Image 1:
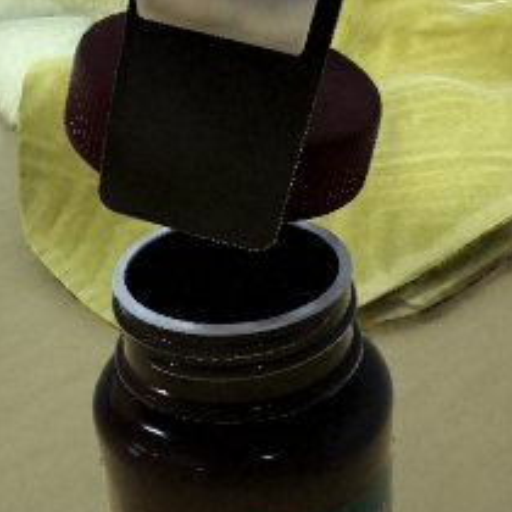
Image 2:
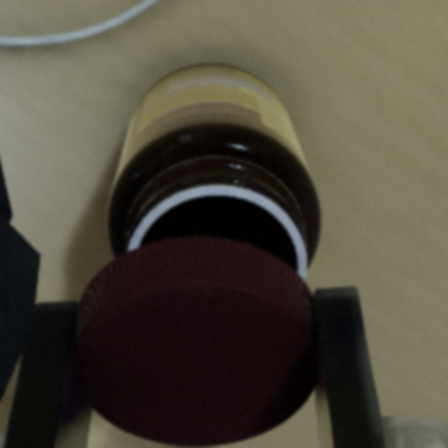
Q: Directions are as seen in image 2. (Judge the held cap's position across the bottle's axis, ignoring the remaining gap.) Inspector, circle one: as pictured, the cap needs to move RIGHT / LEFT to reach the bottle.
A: Right

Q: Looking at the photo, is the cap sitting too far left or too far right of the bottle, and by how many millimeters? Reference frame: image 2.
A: Too far left, 3.7 mm

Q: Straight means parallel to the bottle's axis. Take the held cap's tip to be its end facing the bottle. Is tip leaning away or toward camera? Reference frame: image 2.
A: toward

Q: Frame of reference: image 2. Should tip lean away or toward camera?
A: away

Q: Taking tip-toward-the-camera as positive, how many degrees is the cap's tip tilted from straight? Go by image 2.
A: 16 degrees
